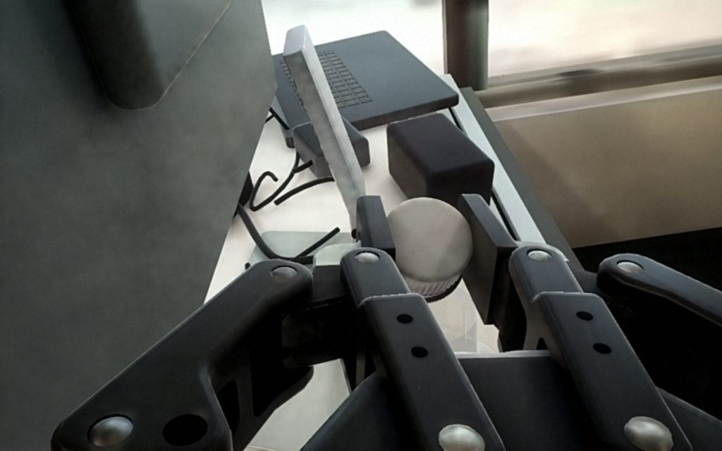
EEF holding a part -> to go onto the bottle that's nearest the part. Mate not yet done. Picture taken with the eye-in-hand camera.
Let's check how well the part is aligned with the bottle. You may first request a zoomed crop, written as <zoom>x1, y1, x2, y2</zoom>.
<zoom>300, 180, 530, 410</zoom>
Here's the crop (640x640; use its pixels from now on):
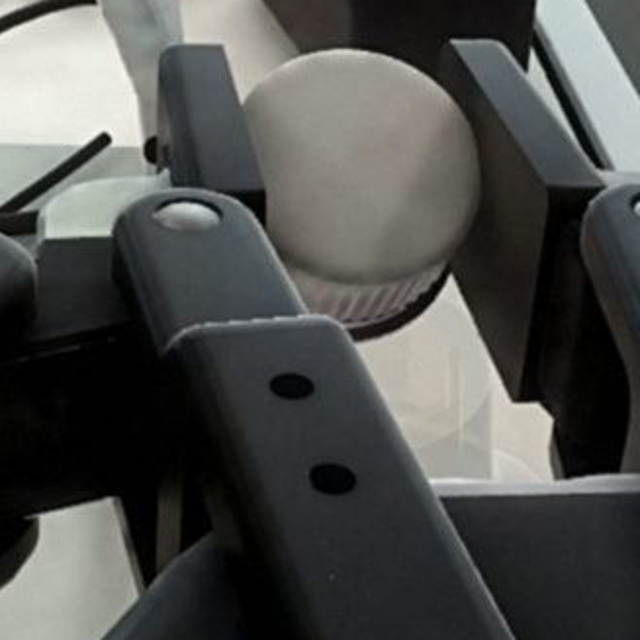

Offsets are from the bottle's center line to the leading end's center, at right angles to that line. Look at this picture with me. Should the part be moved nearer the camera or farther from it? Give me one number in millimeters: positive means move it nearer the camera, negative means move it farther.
+3.5 mm

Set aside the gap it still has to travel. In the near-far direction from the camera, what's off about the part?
It's too far from the camera.

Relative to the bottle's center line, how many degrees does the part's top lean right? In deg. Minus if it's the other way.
12

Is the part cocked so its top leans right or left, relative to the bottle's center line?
right

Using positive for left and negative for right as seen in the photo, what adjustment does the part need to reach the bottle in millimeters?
-3.2 mm

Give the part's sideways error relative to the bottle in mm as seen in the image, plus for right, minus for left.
-3.2 mm

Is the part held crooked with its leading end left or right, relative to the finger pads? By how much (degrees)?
0°

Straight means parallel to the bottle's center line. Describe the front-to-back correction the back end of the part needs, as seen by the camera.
Leaning away from the camera
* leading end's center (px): [328, 223]
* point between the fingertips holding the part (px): [324, 122]
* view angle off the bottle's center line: 46°
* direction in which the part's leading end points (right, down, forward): [-0.08, 0.44, 0.90]
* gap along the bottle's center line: 18.1 mm
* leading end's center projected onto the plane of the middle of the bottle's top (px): [337, 348]
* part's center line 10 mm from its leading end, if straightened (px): [323, 147]
